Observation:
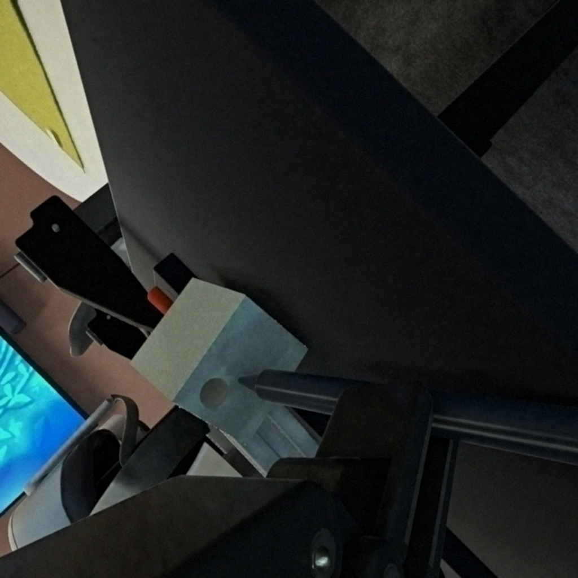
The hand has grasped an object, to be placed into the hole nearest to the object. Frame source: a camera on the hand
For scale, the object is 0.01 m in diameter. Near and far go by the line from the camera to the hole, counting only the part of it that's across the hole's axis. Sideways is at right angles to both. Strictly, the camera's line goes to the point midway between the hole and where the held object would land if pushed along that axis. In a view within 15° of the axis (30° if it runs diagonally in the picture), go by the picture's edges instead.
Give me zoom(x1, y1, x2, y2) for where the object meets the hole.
zoom(160, 280, 340, 460)
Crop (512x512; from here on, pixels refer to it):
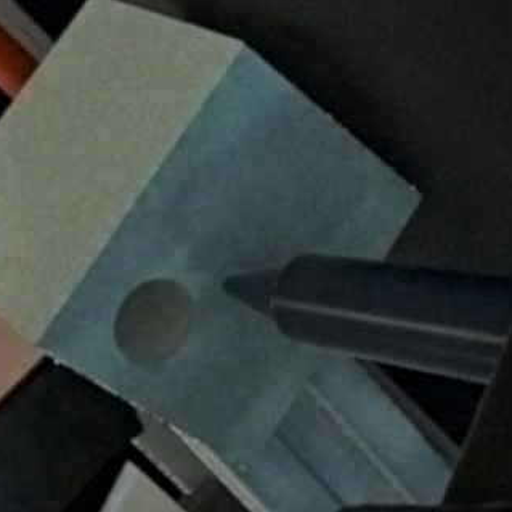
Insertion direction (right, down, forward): [-0.58, -0.15, 0.80]
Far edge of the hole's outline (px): (185, 341)
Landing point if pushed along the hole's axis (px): (189, 261)
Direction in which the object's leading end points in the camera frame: [-0.69, 0.04, 0.73]
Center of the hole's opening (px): (154, 321)
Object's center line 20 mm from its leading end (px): (341, 303)
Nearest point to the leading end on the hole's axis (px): (191, 348)
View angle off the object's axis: 38°
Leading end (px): (227, 285)
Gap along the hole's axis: 9 mm
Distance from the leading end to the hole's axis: 8 mm
